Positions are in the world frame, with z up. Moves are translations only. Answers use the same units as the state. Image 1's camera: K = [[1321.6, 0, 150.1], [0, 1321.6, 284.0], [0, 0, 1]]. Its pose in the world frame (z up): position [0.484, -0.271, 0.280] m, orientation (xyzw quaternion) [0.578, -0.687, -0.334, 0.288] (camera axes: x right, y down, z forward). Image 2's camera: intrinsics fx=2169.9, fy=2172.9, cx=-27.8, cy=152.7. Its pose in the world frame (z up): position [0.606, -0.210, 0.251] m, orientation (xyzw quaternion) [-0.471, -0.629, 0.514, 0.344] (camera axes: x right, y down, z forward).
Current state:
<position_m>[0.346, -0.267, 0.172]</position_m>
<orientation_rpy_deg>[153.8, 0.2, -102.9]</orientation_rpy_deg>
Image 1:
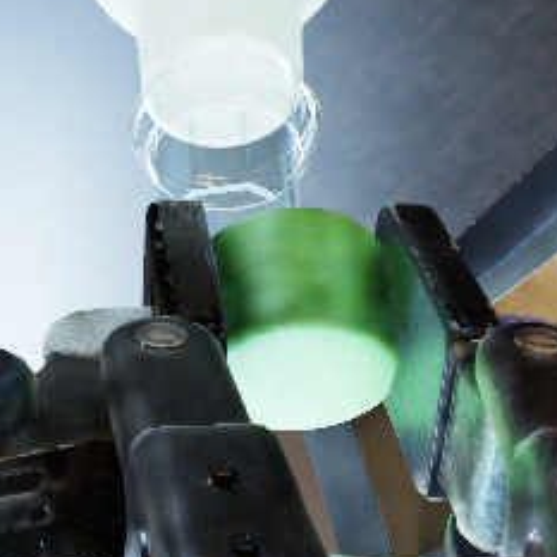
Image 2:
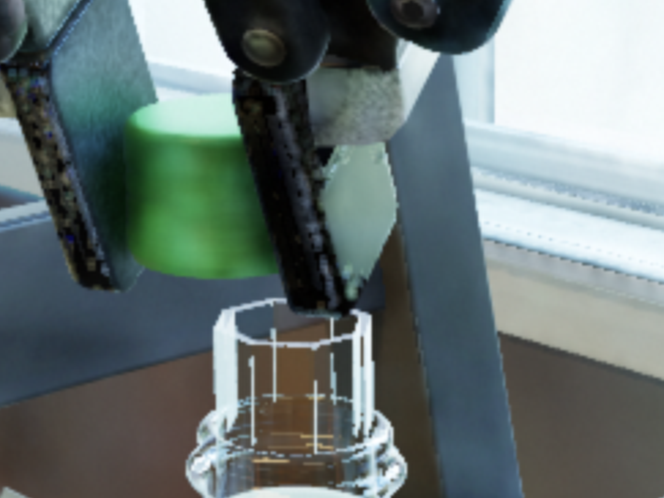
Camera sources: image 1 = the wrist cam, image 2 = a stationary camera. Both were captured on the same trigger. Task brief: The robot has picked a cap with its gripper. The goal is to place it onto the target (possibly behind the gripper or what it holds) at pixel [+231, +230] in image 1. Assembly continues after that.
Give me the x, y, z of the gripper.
[0.346, -0.267, 0.172]
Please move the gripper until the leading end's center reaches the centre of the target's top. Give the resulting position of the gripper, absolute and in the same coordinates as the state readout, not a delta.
[0.343, -0.260, 0.162]
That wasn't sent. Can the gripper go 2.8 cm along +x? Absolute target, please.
[0.374, -0.267, 0.172]
